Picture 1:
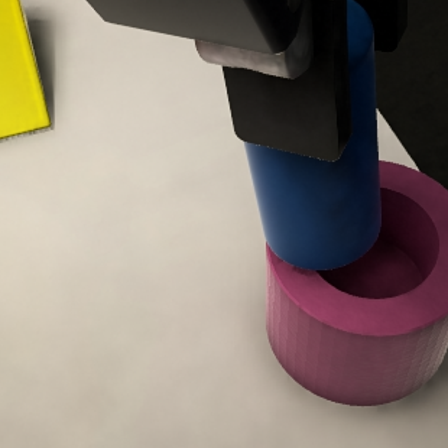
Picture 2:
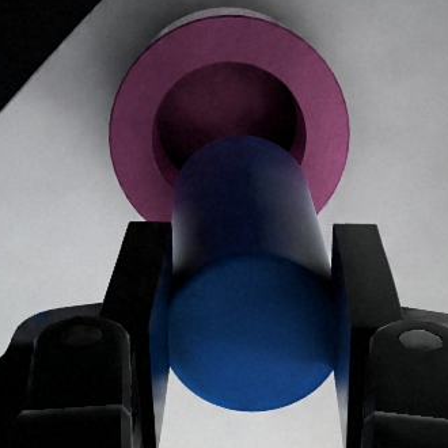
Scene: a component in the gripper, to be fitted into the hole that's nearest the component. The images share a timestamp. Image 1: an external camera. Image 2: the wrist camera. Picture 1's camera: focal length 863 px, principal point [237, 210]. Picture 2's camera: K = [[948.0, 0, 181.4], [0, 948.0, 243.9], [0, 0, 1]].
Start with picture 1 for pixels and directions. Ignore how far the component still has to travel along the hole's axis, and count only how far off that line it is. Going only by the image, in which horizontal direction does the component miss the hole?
Leftward
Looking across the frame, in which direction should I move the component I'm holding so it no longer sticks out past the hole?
To the right.
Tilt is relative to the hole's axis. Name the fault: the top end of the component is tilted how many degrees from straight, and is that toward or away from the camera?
2 degrees away from the camera
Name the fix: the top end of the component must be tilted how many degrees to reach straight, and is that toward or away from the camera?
2 degrees toward the camera
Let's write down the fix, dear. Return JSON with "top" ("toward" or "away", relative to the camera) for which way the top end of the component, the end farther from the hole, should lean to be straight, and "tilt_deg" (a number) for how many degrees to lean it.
{"top": "toward", "tilt_deg": 2}
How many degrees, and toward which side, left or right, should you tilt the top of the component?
8 degrees, right
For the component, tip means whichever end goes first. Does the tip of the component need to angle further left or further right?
Further left
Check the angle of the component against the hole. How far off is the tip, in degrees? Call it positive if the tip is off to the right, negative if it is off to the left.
+8°
